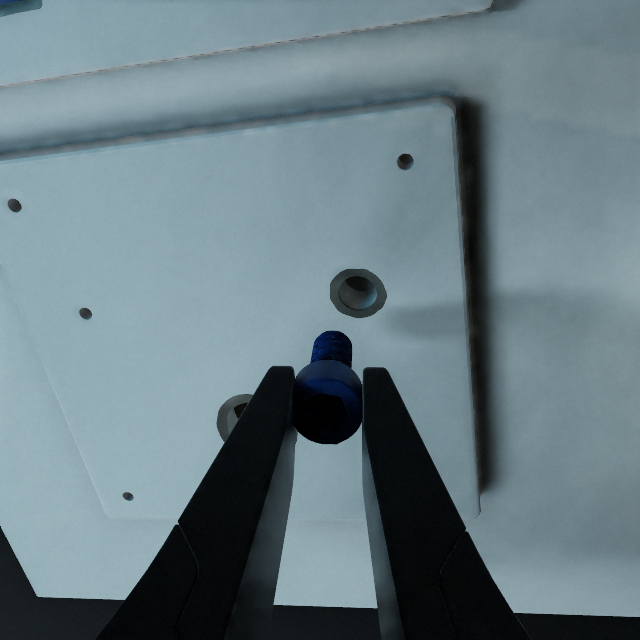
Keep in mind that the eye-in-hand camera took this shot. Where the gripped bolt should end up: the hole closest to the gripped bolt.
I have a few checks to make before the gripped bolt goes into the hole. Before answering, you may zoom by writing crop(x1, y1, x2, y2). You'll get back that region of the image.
crop(140, 280, 420, 560)
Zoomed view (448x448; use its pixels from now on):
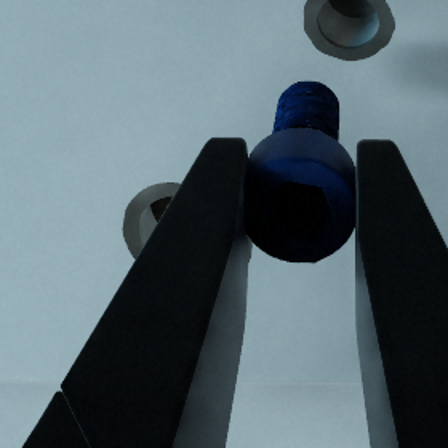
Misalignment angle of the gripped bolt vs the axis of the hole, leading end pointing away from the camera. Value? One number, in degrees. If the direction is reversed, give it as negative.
10.7
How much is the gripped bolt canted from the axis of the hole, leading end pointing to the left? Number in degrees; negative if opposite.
3.8
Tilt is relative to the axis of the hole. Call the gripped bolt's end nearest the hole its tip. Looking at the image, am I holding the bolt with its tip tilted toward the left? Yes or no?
Yes
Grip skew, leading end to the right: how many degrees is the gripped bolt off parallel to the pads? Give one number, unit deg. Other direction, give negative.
0.5
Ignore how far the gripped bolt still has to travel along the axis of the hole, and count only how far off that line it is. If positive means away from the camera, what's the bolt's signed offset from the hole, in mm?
+5 mm
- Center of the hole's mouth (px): [348, 22]
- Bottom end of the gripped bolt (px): [308, 108]
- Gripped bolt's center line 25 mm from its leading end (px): [299, 196]
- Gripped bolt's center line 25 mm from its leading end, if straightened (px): [275, 227]
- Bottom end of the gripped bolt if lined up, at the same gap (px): [333, 82]
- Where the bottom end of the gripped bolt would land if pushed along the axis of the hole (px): [325, 46]
